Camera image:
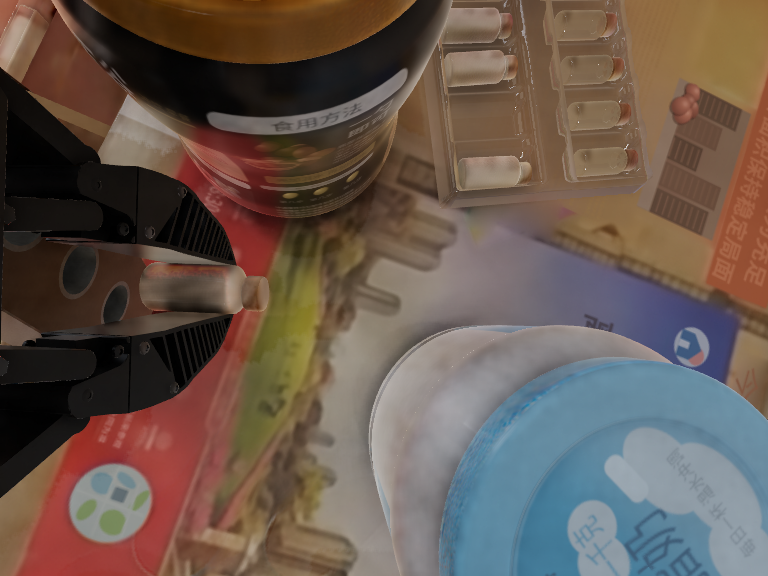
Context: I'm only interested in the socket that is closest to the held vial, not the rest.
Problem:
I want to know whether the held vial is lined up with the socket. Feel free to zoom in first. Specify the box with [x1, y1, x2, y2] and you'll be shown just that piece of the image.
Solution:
[0, 150, 340, 490]
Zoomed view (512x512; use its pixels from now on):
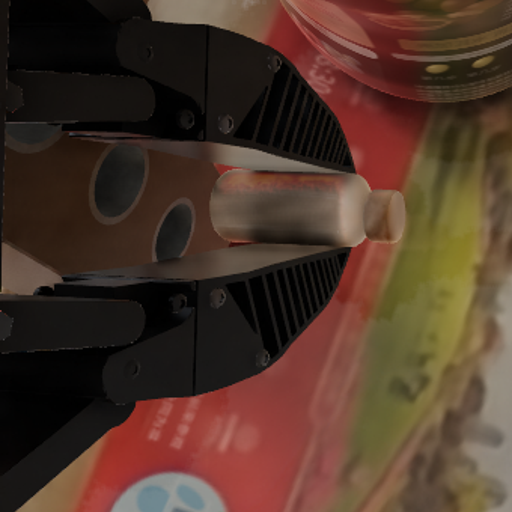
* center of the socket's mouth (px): (120, 179)
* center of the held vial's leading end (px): (229, 205)
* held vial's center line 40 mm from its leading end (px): (366, 211)
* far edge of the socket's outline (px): (142, 184)
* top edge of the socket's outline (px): (133, 142)
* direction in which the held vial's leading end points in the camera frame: [-1.00, -0.04, 0.07]
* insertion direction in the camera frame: [-0.96, -0.24, -0.11]
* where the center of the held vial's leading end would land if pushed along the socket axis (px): (121, 180)
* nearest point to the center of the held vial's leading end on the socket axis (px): (229, 204)
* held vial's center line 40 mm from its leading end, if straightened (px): (370, 237)
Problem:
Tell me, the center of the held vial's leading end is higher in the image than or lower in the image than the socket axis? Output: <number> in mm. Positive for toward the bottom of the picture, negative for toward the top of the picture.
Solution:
0
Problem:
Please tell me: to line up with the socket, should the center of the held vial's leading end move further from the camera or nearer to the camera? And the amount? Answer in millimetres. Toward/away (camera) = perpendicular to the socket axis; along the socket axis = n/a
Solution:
0 mm
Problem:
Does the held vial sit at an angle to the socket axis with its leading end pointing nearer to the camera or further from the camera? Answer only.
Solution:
further
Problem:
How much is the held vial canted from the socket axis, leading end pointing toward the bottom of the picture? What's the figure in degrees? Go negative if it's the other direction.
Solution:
+10
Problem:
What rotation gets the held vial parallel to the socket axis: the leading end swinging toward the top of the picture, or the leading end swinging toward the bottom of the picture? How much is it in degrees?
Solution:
up, 10°
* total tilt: 15°
